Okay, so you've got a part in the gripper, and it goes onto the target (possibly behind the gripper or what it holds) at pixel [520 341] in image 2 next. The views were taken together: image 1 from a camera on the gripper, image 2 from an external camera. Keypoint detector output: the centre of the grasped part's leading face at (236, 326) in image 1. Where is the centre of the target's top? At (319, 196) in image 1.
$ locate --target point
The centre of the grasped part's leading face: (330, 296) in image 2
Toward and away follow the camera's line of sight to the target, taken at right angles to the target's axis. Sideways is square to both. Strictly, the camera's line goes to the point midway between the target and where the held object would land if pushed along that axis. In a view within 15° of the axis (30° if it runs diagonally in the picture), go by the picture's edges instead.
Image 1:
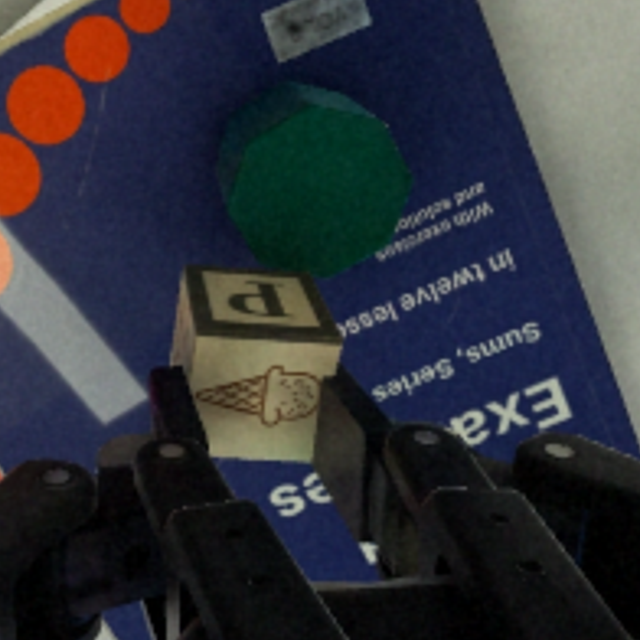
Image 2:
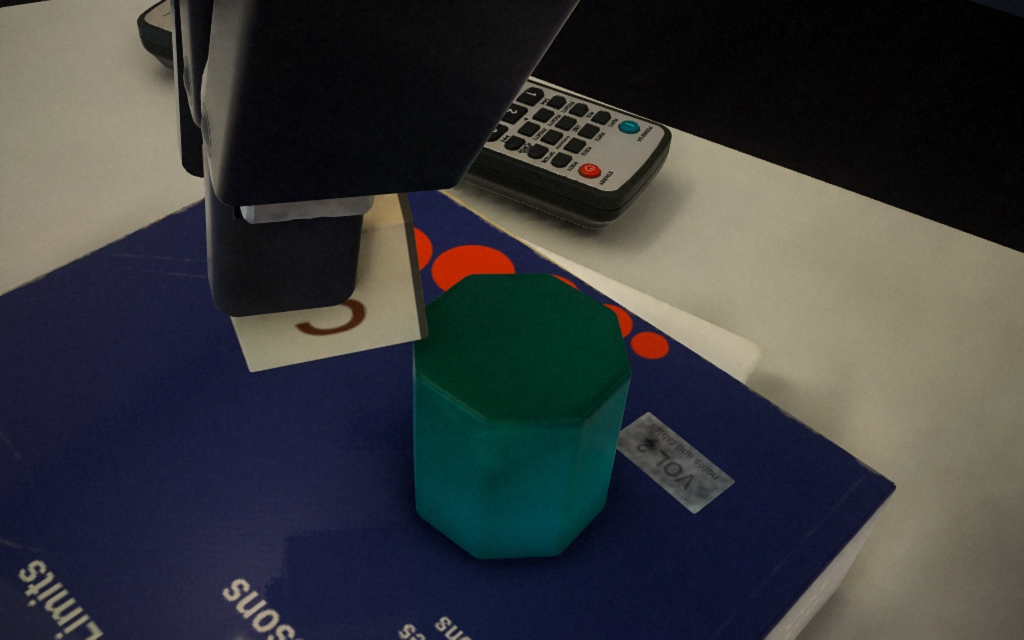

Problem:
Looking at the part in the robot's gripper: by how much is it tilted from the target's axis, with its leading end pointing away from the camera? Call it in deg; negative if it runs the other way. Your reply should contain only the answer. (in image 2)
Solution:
6

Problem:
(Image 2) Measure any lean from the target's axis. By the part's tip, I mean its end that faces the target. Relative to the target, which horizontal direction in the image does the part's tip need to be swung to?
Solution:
Left

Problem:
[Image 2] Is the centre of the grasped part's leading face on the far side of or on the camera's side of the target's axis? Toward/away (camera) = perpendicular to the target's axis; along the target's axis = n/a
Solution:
Far side

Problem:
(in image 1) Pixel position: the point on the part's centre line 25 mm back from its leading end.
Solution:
(254, 389)

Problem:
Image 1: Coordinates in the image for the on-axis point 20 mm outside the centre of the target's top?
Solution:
(337, 223)

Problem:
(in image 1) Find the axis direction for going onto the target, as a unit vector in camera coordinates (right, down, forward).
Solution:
[0.05, -0.35, 0.94]

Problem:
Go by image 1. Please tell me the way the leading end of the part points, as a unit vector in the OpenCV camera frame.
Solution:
[-0.02, -0.45, 0.89]

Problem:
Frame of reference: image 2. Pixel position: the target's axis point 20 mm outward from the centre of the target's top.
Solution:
(528, 254)

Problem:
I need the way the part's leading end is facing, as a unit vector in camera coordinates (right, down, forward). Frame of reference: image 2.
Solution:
[0.03, 0.65, 0.76]

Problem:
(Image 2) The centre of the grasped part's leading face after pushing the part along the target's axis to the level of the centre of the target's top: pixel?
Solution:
(331, 308)

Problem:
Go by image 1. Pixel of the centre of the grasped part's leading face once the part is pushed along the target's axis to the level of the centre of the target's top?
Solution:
(235, 321)
